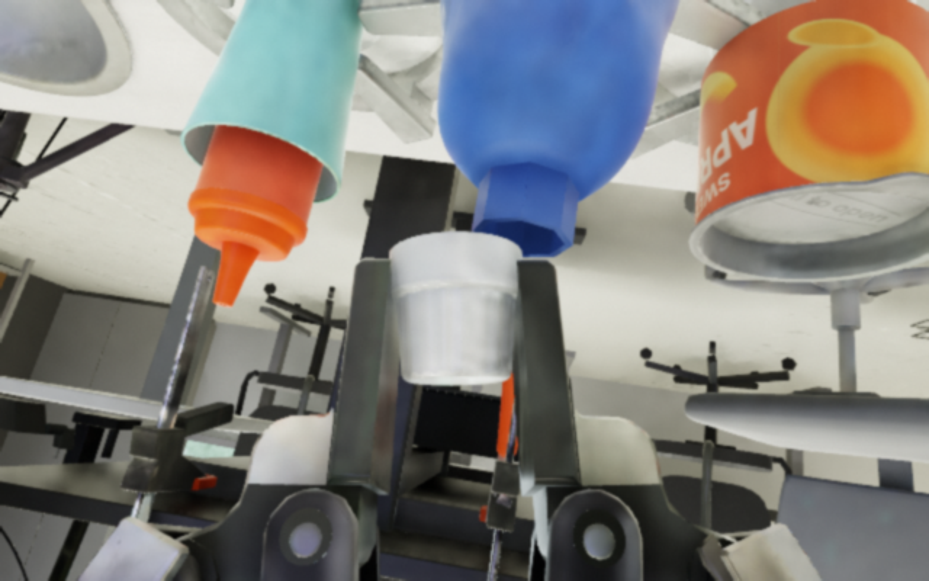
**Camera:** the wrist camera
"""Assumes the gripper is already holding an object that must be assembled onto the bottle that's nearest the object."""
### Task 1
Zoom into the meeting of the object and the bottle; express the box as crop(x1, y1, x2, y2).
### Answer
crop(320, 140, 640, 460)
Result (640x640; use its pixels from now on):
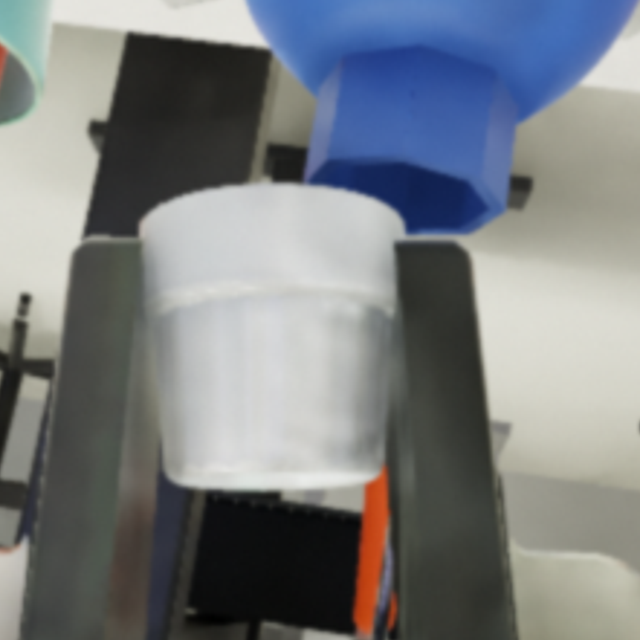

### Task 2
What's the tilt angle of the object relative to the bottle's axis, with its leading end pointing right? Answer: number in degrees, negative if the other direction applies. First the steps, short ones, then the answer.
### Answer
Leading end at (272, 228)
20 mm back along its center line: (273, 441)
If it were straight, that would be at (234, 438)
The difference has a component of 38.6 px right
At about 11.28 px/mm, that's 38.6 / 11.28 = 3.4 mm
Its back end leans asin(3.4 / 20) = 10° that way, so its leading end points left
Answer: -10

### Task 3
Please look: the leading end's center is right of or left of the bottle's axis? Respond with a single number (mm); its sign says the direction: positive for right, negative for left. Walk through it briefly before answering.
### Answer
Leading end at (272, 228), bottle at (403, 200)
Gap along the axis ≈ 5.8 mm
Pushed straight on, it lands at (282, 172)
Its miss has a component of 123.9 px left
Scale that way ≈ 10.43 px/mm
Offset = 123.9 / 10.43 = 11.9 mm
Answer: -11.9

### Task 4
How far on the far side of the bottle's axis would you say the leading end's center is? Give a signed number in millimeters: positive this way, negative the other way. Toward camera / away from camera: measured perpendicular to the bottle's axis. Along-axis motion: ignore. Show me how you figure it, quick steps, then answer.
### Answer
Leading end at (272, 228), bottle at (403, 200)
Gap along the axis ≈ 5.8 mm
Pushed straight on, it lands at (282, 172)
Its miss has a component of 8.5 px closer to the camera
Scale that way ≈ 4.06 px/mm
Offset = 8.5 / 4.06 = 2.1 mm
Answer: -2.1

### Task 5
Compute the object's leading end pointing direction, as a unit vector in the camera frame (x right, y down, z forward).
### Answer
[-0.01, -0.96, 0.26]

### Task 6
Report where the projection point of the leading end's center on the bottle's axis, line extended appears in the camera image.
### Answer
(395, 255)
